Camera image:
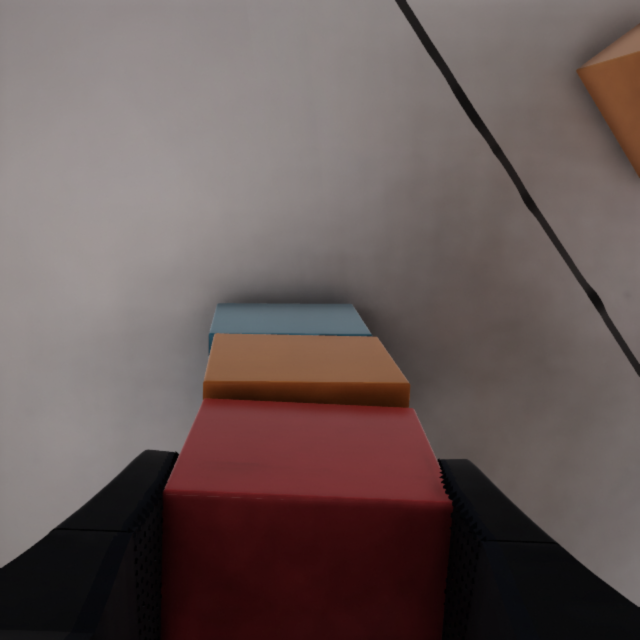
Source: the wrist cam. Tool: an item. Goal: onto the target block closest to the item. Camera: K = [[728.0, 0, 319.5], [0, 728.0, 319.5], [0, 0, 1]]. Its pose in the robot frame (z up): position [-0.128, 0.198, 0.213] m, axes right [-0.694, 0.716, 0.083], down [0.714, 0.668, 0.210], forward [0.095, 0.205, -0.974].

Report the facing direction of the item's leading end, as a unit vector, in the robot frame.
[-0.04, 0.05, -1.00]

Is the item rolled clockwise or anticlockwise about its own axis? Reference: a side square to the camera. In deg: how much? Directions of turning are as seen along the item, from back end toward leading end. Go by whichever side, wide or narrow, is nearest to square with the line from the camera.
clockwise, 3 degrees

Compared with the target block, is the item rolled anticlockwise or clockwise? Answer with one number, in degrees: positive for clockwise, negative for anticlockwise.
1

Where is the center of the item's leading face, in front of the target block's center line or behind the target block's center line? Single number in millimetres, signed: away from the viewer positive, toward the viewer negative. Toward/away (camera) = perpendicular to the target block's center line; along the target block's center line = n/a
3.0

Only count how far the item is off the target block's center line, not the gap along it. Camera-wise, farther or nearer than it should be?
Farther

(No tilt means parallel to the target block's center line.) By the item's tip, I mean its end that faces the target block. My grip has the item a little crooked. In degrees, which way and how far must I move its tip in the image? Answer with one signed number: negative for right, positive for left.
4°

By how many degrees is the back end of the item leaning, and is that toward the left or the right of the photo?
4°, toward the left.

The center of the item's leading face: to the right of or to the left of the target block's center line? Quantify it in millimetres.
left, 0.6 mm

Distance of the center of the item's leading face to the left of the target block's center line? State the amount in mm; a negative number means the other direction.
0.6

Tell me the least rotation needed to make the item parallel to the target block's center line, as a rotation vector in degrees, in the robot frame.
[-3, -3, 0]

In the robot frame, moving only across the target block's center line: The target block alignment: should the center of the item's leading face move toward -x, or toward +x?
-x
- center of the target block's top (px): (304, 480)
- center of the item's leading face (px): (304, 501)
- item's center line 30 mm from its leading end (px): (303, 590)
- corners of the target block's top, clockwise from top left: (200, 379), (412, 382), (399, 572), (199, 574)
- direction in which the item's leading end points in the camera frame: [-0.02, -0.21, 0.98]
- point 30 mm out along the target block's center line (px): (315, 561)
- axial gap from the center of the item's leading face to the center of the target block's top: 2.8 mm
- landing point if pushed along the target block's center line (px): (303, 494)
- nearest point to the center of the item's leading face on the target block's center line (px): (305, 486)
